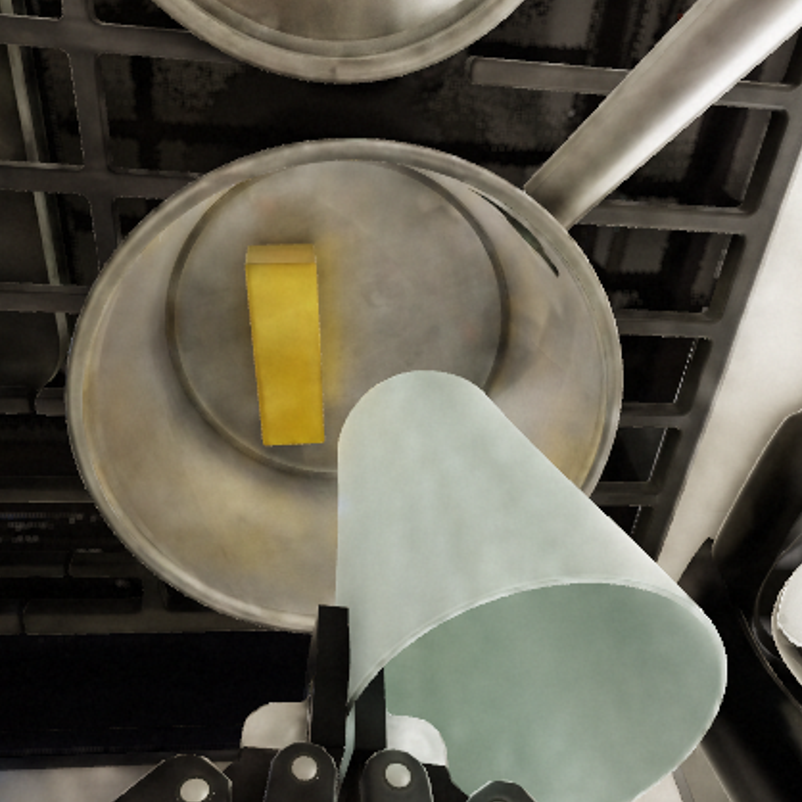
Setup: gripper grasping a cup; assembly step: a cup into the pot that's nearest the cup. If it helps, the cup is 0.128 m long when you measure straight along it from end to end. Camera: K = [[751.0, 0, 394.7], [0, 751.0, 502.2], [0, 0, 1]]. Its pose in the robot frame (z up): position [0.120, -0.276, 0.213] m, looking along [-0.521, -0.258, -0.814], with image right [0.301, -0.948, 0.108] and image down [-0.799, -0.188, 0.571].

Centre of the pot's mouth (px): (355, 438)
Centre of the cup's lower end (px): (418, 441)
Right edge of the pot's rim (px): (608, 388)
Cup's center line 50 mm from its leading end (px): (450, 524)
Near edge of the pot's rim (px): (294, 165)
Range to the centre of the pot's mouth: 26.8 cm
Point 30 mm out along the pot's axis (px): (361, 484)
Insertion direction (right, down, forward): [-0.11, -0.57, 0.81]
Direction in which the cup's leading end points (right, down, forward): [-0.17, -0.56, 0.81]
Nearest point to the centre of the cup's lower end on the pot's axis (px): (355, 442)
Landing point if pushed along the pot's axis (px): (417, 438)
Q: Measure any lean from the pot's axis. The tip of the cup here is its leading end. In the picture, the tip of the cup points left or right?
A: left
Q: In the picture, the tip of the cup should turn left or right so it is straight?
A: right
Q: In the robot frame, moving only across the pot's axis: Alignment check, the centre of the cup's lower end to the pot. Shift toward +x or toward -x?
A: -x
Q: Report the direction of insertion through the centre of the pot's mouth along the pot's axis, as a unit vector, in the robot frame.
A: [0.00, 0.00, -1.00]
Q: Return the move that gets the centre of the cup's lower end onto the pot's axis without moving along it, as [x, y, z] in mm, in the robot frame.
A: [-5.4, 21.5, 0.0]
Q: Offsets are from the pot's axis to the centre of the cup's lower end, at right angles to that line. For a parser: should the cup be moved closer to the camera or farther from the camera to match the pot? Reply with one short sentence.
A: It should be moved closer to the camera.
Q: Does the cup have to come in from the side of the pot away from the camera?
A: Yes
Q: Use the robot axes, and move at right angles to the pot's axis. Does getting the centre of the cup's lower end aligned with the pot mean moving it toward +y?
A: Yes
